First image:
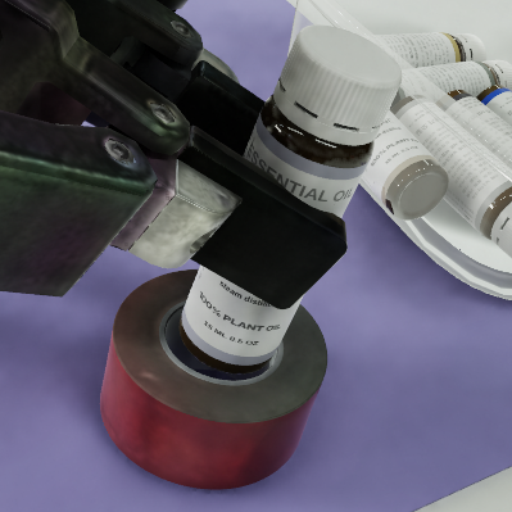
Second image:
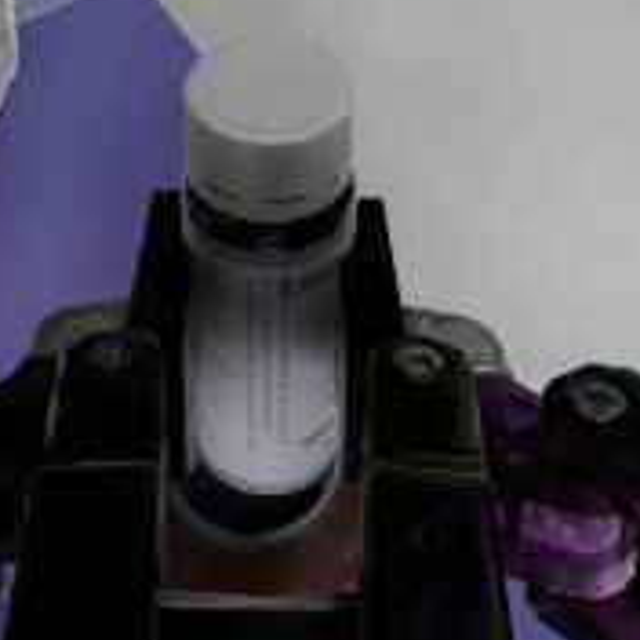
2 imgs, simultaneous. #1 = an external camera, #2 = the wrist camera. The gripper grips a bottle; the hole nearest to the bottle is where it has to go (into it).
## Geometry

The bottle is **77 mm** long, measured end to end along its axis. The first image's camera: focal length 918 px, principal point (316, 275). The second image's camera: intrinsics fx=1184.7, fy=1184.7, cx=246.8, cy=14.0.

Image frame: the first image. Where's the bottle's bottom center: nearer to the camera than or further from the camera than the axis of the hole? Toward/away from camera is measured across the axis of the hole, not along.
Nearer
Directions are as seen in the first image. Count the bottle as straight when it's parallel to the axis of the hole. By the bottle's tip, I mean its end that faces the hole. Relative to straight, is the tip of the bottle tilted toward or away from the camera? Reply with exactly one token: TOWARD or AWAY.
TOWARD
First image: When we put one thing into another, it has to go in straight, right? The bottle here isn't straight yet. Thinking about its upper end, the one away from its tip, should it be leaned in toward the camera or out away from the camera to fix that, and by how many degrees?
In toward the camera, 2 degrees.
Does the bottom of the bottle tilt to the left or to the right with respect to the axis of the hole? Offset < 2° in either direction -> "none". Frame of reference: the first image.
Left
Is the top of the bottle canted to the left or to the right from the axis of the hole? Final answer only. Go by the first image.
Right
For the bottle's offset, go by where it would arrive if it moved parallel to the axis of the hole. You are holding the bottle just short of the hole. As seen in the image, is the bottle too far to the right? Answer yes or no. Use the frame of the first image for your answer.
Yes
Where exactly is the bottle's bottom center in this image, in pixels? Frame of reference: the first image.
(225, 339)
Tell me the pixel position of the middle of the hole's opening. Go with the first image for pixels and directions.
(221, 338)
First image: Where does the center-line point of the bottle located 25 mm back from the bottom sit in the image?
(260, 260)
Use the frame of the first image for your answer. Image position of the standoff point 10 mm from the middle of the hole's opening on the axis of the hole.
(229, 308)
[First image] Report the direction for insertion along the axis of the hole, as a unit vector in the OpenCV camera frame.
[-0.25, 0.75, 0.61]
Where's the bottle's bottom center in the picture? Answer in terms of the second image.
(267, 441)
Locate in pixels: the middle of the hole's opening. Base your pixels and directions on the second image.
(253, 451)
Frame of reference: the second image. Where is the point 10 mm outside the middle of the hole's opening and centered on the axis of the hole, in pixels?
(253, 422)
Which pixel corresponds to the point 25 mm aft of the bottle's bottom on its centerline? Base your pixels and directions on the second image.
(268, 345)
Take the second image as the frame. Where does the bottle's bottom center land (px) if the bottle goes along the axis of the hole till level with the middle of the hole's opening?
(267, 447)
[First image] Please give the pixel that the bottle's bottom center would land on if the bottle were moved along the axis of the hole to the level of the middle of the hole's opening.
(224, 346)
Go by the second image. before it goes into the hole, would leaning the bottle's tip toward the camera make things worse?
yes
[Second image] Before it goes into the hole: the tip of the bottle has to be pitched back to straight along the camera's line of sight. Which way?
Away from the lens
